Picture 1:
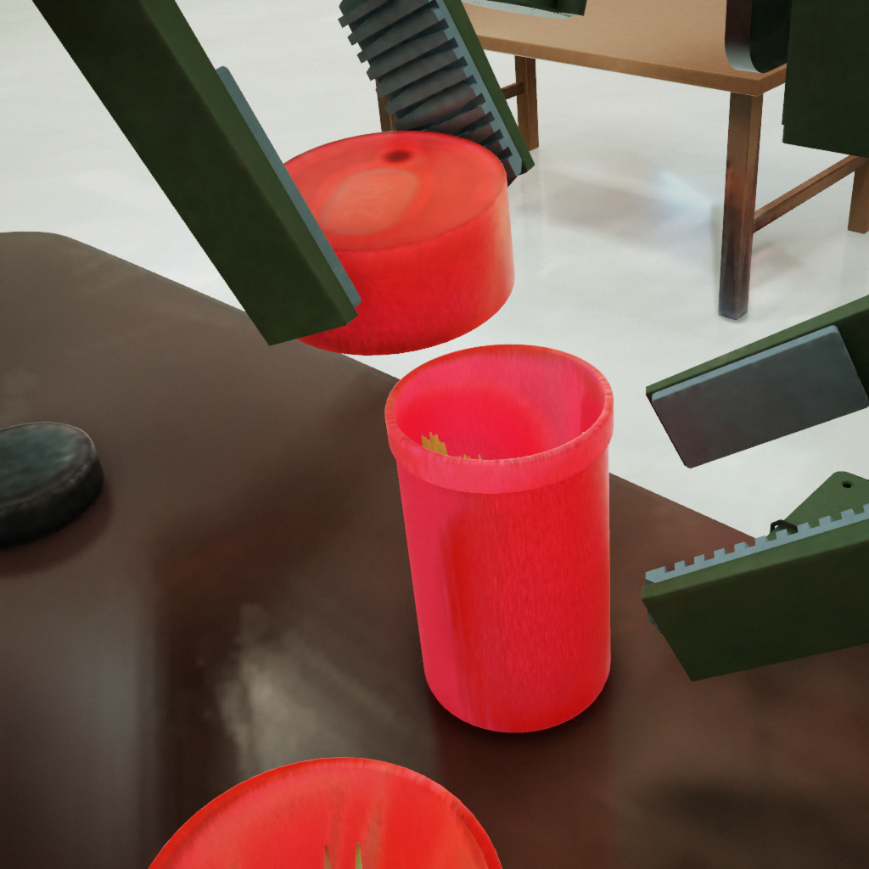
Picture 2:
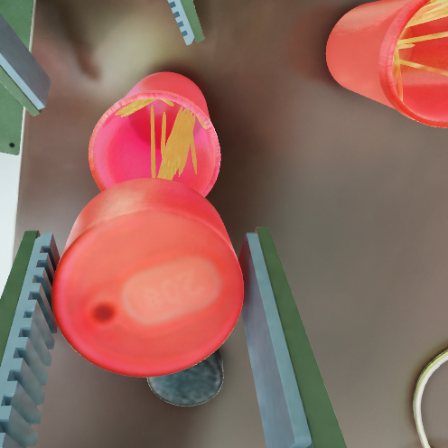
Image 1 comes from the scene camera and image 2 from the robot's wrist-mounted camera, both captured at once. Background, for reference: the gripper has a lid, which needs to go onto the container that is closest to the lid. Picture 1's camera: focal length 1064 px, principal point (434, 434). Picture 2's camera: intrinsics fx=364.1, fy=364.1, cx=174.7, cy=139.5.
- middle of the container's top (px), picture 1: (497, 398)
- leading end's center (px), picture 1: (392, 283)
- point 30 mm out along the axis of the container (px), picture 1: (488, 266)
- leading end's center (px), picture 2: (149, 253)
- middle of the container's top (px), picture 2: (154, 159)
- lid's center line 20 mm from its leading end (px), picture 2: (149, 293)
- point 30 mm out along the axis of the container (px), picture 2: (144, 195)
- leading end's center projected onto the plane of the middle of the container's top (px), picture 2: (155, 219)
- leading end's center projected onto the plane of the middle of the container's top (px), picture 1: (404, 374)

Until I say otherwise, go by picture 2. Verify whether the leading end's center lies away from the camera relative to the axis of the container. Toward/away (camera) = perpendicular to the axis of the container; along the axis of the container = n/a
yes

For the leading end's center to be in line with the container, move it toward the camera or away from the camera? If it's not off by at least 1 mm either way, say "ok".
toward

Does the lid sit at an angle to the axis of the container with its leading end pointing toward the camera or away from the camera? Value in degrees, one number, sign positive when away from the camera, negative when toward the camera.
4.4

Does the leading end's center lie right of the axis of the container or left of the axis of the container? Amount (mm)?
right, 4.9 mm

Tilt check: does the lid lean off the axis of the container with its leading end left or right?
left

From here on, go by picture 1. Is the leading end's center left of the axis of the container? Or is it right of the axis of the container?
left

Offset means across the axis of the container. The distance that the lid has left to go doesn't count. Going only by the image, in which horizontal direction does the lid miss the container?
Leftward
